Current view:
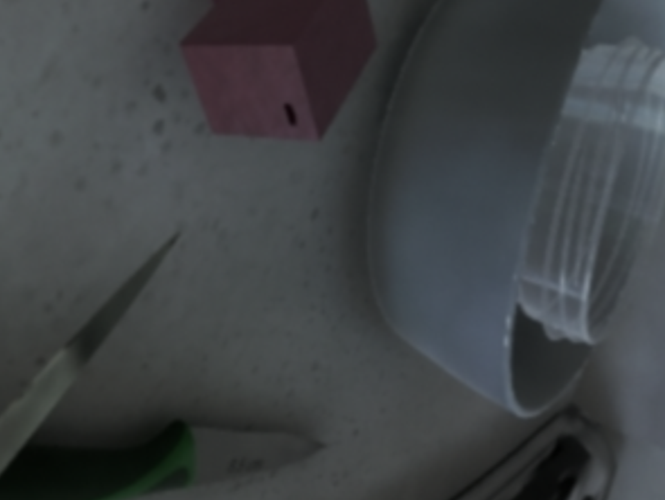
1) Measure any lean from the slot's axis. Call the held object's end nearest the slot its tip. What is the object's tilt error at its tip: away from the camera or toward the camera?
The tip is off by 2° toward the camera.
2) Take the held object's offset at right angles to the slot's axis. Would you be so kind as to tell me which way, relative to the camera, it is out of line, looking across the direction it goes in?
Away from the camera
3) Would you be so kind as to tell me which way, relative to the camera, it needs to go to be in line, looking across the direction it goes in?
Toward the camera
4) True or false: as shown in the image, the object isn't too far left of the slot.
False
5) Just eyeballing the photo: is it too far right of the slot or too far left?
It's too far left.
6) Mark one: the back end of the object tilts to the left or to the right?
left
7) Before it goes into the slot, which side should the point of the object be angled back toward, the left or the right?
It should be angled back toward the left.
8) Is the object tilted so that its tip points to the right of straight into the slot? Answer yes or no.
yes
